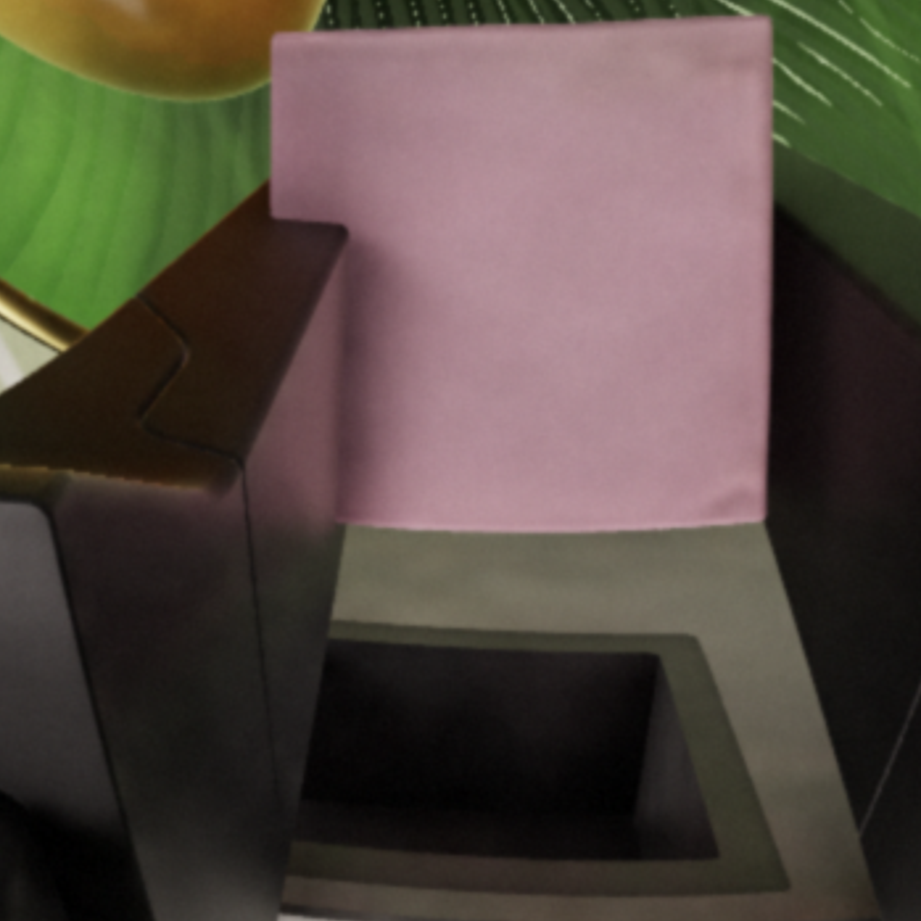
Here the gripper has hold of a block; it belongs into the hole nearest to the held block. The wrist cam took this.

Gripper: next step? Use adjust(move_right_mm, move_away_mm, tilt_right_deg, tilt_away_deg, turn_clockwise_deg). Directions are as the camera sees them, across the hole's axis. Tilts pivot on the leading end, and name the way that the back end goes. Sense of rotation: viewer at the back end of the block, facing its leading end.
adjust(-2.8, -2.5, 6, -2, -9)
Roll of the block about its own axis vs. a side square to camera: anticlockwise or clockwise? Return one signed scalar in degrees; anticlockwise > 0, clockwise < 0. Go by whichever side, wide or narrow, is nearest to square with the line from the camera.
-6.4
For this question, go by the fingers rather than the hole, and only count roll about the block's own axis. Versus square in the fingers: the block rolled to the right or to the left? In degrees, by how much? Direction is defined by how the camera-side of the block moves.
12.3° left
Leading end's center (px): (542, 466)
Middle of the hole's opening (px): (475, 736)
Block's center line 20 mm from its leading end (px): (540, 216)
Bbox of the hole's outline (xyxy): [223, 628, 723, 861]
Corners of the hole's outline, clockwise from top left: (289, 628), (659, 653), (723, 861), (223, 831)
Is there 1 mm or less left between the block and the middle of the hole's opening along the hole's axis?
No
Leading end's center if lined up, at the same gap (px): (504, 473)
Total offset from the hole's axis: 3.7 mm
